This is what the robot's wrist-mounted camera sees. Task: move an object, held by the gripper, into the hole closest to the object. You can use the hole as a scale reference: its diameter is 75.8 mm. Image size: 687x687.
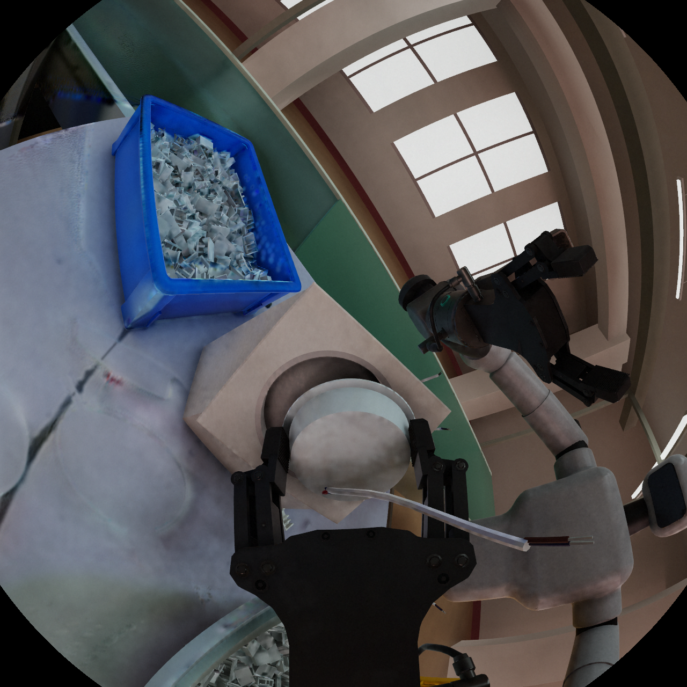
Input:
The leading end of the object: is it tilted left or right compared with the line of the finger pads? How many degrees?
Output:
Left, 1 deg

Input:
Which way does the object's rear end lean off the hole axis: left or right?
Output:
Left

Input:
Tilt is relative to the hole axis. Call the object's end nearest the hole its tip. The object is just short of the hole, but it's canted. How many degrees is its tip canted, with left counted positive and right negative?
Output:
-8°

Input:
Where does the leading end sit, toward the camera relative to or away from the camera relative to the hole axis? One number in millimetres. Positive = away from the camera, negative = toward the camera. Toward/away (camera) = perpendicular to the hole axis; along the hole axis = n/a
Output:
+8.7

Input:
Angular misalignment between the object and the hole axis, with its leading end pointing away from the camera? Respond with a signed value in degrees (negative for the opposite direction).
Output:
-11
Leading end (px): [349, 438]
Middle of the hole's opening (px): [327, 423]
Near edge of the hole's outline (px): [312, 358]
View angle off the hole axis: 21 deg
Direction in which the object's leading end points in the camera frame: [-0.01, -0.29, 0.96]
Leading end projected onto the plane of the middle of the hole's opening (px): [347, 432]
